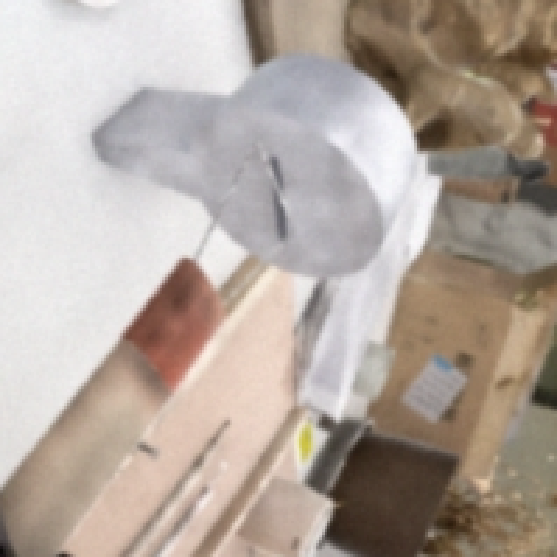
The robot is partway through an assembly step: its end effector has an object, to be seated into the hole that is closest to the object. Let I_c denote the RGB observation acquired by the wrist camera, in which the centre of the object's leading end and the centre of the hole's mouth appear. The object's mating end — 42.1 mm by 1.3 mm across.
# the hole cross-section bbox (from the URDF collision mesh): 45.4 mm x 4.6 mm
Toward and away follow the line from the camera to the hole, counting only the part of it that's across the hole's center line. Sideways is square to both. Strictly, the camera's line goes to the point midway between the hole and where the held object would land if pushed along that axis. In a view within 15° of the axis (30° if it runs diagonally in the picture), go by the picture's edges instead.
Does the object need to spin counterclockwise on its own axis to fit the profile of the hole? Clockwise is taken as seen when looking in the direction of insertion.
no
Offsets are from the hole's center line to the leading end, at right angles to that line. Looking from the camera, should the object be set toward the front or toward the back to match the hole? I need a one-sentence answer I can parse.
It should be set toward the back.
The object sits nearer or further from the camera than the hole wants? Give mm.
Nearer, 12 mm.
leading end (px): [278, 186]
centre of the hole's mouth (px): [279, 203]
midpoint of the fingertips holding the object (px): [9, 544]
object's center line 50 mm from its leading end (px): [202, 290]
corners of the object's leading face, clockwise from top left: [257, 139], [260, 139], [296, 229], [294, 229]
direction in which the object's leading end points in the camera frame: [0.50, -0.61, 0.62]
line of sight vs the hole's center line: 52°
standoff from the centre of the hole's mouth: 4 mm
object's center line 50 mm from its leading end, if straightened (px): [202, 289]
